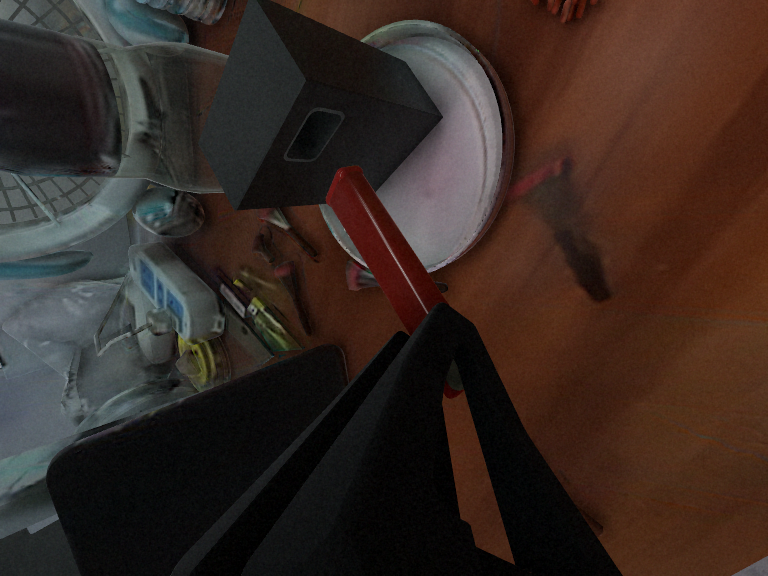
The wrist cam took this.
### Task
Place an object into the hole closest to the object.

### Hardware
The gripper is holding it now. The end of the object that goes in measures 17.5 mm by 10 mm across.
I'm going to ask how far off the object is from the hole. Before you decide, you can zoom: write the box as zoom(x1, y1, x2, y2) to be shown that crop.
zoom(190, 20, 530, 360)
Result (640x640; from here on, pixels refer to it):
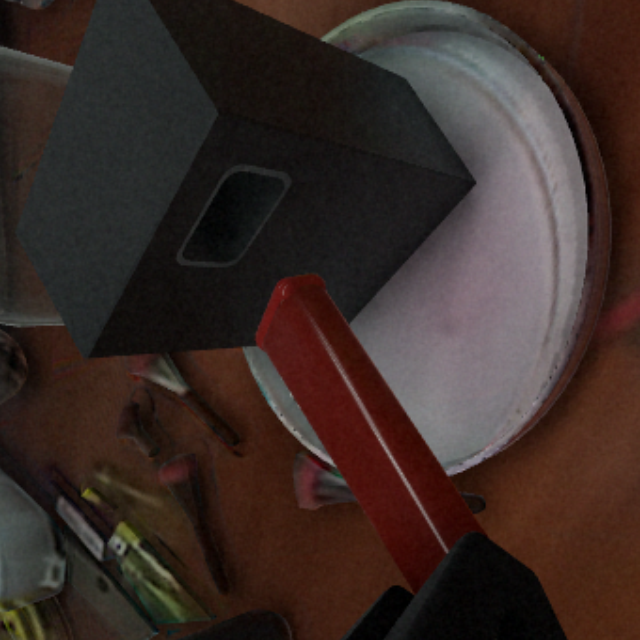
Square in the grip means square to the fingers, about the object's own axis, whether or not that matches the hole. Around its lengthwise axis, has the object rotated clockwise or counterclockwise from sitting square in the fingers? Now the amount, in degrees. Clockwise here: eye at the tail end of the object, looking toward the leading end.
counterclockwise, 16°
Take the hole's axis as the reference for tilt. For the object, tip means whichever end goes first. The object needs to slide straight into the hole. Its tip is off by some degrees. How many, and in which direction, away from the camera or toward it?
3 degrees, away from the camera.
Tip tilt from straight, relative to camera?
3° away from the camera.
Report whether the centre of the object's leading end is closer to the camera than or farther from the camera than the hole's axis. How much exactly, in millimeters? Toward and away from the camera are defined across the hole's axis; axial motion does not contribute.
farther, 1.1 mm
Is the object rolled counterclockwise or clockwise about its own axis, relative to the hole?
counterclockwise
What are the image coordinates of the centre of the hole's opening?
(233, 220)
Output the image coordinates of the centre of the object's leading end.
(283, 303)
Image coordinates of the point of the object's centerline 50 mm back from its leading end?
(425, 527)
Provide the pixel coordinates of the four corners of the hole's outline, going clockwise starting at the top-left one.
(231, 168), (290, 180), (234, 263), (177, 260)
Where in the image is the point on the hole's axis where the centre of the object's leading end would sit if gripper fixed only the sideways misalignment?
(282, 301)
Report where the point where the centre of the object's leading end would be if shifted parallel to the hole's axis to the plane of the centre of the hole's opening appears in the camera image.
(234, 223)
